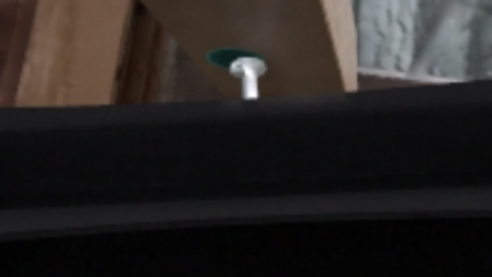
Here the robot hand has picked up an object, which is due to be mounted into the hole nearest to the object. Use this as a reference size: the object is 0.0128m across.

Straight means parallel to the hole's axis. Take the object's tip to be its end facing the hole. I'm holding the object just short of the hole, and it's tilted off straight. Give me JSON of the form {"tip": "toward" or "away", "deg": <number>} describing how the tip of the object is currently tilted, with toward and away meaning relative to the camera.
{"tip": "away", "deg": 8}
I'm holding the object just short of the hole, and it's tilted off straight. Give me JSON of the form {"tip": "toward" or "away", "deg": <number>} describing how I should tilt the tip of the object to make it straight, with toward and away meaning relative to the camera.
{"tip": "toward", "deg": 8}
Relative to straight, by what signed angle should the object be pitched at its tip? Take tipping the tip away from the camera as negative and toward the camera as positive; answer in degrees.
+8°
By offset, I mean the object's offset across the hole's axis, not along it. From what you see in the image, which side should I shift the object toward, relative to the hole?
The left
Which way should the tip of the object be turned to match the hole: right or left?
Right
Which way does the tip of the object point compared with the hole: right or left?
Left
